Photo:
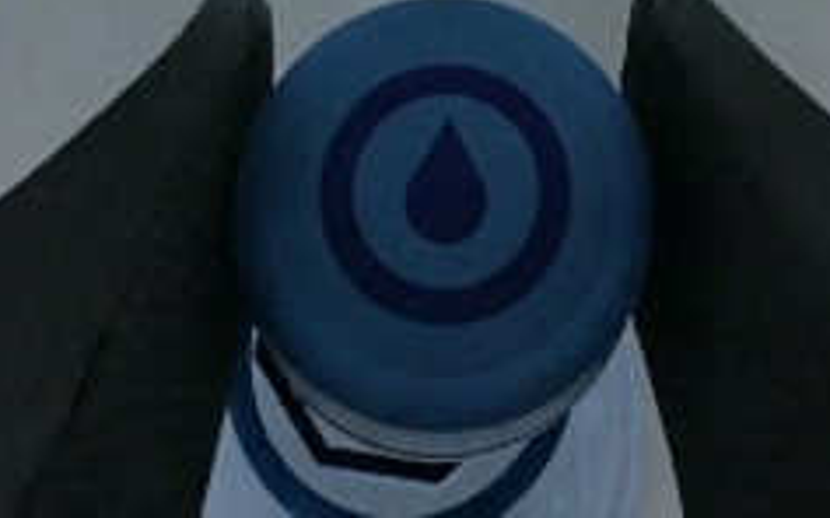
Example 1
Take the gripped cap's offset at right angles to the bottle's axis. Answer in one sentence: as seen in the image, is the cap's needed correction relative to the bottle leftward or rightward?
Its needed correction is leftward.
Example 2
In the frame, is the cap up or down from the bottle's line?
It's up from the line in the frame.
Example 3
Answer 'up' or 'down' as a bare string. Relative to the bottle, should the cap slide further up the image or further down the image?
down
